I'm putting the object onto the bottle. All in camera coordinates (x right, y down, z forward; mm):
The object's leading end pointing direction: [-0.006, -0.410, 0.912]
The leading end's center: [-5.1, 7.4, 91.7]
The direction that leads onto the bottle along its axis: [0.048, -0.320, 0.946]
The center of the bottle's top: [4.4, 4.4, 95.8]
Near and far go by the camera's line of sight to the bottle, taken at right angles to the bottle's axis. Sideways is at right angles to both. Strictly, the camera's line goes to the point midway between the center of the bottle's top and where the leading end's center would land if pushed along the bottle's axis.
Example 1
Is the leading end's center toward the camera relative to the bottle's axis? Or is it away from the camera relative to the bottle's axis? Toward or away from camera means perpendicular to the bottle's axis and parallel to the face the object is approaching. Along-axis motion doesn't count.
Away
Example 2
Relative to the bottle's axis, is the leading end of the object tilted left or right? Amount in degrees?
Left, 3.7°
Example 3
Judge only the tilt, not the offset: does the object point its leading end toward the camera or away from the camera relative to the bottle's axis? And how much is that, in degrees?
Toward, 5.1°
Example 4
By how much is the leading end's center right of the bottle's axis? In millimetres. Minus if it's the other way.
-9
